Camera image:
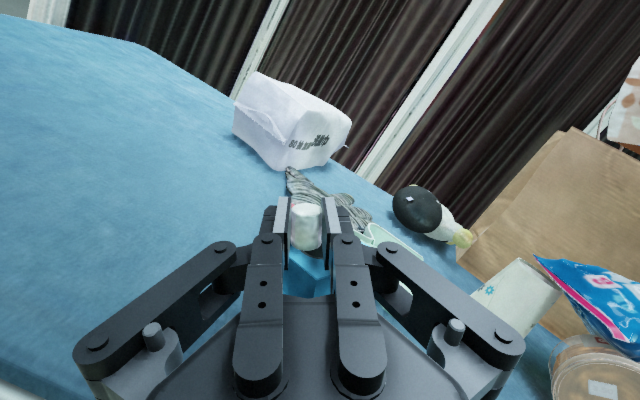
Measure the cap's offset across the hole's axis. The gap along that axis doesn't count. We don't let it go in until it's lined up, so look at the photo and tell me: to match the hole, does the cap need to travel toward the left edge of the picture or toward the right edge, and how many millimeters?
Toward the right edge, 7.5 mm
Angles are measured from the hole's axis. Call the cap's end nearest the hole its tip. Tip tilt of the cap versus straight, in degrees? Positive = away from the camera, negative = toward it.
+6°
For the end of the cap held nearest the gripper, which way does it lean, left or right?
left
